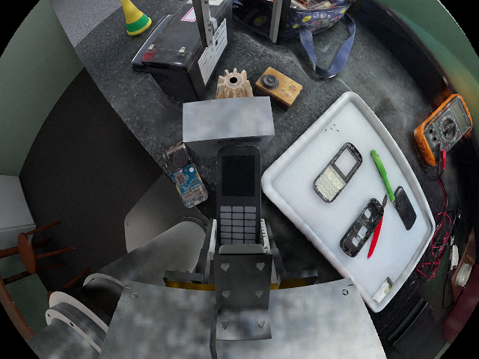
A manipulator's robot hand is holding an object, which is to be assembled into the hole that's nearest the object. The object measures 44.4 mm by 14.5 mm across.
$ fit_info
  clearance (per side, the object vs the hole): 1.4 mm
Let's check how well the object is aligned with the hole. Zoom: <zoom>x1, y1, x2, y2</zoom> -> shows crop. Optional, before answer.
<zoom>160, 90, 340, 270</zoom>
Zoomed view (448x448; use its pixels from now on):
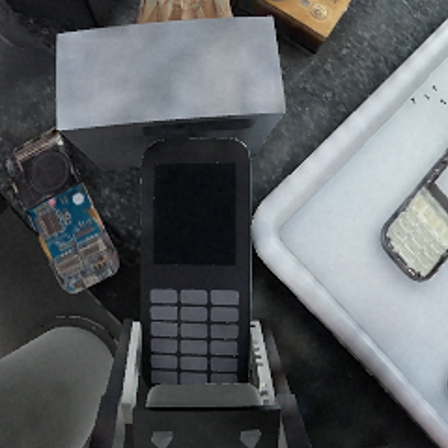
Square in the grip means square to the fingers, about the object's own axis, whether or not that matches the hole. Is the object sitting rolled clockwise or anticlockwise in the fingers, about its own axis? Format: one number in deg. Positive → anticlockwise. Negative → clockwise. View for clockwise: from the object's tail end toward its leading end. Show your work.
Across its leading end, its midline runs from (155, 142) to (239, 140)
Square in the fingers, that would run from (155, 140) to (239, 141)
So it's rolled about 9° anticlockwise
=> 9
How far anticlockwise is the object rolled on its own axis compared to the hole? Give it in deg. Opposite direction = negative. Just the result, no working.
8
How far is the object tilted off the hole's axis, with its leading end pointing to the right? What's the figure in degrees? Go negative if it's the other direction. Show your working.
Leading end at (197, 141)
50 mm back along its center line: (196, 263)
If it were straight, that would be at (207, 263)
The difference has a component of 10.7 px to the left
At about 2.5 px/mm, that's 10.7 / 2.5 = 4.3 mm
Its tail end leans asin(4.3 / 50) = 5° that way, so its leading end points to the right
=> 5
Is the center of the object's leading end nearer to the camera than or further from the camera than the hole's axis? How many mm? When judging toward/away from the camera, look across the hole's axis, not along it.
Can't tell exactly from this view: somewhere between 3.0 mm nearer and 10.0 mm further. I'd look again from closer, or from another side.
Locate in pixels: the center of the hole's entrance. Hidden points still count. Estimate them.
(197, 127)
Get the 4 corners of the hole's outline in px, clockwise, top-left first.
(137, 126), (258, 117), (252, 128), (141, 136)
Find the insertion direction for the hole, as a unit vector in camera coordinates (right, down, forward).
[-0.08, -1.00, 0.05]
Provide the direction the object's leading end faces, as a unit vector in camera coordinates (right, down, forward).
[0.01, -1.00, 0.05]
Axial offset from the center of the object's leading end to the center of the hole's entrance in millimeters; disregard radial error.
5.0 mm
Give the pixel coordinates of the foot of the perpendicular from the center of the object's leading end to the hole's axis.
(198, 139)
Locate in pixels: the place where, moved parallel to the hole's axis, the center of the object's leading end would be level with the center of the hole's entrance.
(196, 129)
